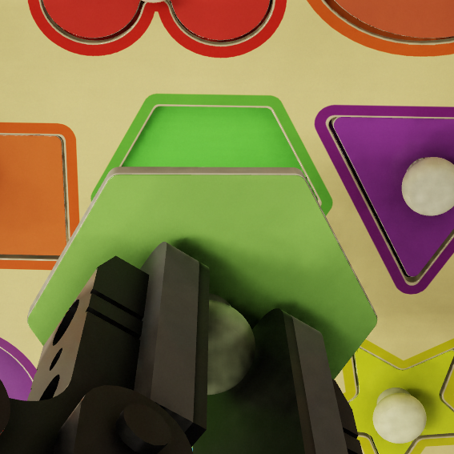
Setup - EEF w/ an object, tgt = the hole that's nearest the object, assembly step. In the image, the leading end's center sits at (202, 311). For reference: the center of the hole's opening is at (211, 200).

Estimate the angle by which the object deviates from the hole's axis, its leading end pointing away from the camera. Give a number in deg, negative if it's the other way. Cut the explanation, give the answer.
-1

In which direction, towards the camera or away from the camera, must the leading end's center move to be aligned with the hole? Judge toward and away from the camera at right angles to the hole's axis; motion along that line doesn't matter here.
Away

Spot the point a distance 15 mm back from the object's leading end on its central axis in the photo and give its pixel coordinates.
(207, 363)

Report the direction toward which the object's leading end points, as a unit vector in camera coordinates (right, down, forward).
[-0.03, -0.45, 0.89]

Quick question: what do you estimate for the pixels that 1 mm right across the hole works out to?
4.2

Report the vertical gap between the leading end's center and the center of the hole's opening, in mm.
88.0 mm

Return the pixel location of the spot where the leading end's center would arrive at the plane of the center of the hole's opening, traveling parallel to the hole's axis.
(211, 148)
